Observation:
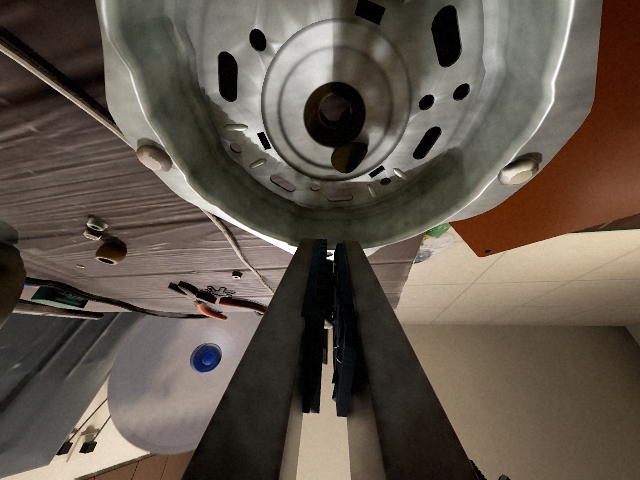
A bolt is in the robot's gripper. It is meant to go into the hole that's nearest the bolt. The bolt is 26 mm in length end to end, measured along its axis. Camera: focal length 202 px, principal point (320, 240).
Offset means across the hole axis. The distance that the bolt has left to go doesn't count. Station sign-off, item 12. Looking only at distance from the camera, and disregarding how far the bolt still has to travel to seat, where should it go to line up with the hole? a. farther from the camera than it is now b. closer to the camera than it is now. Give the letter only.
a
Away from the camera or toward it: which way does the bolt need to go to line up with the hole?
away
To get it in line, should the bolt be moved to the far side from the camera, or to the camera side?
To the far side from the camera, 2.9 mm.
